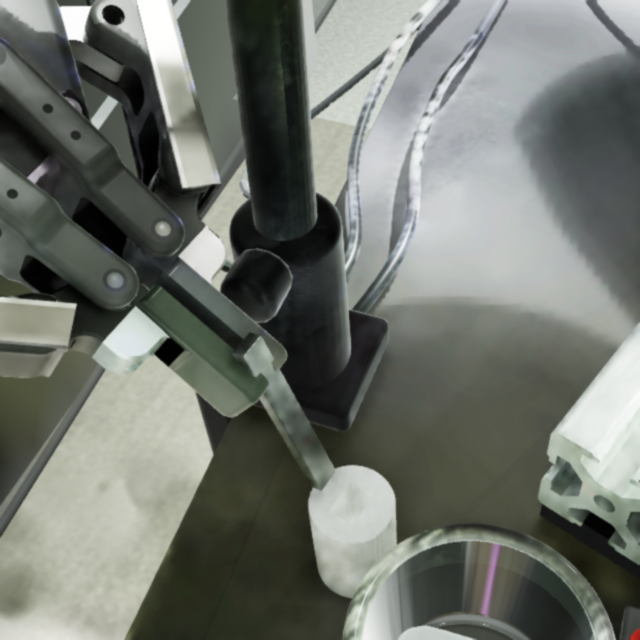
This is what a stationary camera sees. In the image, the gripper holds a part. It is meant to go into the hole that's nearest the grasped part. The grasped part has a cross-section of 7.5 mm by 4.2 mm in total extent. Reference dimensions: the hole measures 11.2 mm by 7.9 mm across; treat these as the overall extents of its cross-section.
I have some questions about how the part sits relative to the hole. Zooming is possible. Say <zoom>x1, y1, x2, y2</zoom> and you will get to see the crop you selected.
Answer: <zoom>240, 380, 420, 560</zoom>
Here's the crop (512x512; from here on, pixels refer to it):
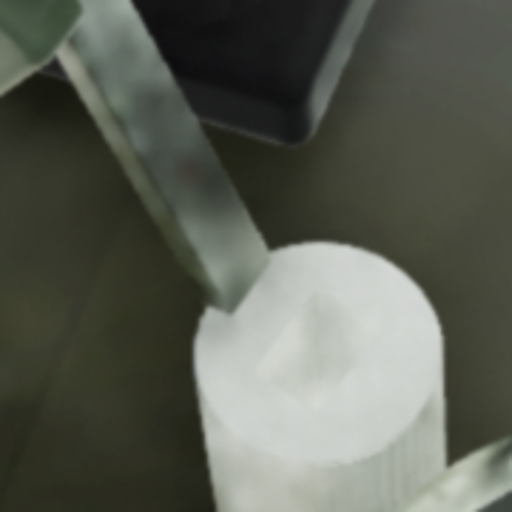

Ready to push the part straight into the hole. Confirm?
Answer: Not yet. Tilt the part's back end 15 degrees to the right and 8 degrees nearer to the camera, pivoting on its bottom. Shift the part 7.0 mm to the right and 6.4 mm nearer to the camera. Then push it straight in.

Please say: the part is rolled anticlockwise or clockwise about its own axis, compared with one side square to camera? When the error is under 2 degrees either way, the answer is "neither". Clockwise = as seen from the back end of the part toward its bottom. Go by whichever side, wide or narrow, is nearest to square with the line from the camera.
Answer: Anticlockwise

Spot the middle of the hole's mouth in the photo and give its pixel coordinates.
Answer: [317, 349]

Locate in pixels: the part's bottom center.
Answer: [238, 282]

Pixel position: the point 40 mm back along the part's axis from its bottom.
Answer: [92, 27]

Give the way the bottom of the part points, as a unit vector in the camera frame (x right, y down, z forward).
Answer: [0.33, 0.68, 0.66]

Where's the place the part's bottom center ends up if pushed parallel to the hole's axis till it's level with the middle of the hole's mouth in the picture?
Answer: [240, 300]

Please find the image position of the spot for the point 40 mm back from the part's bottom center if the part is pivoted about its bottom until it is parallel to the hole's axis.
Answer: [208, 51]
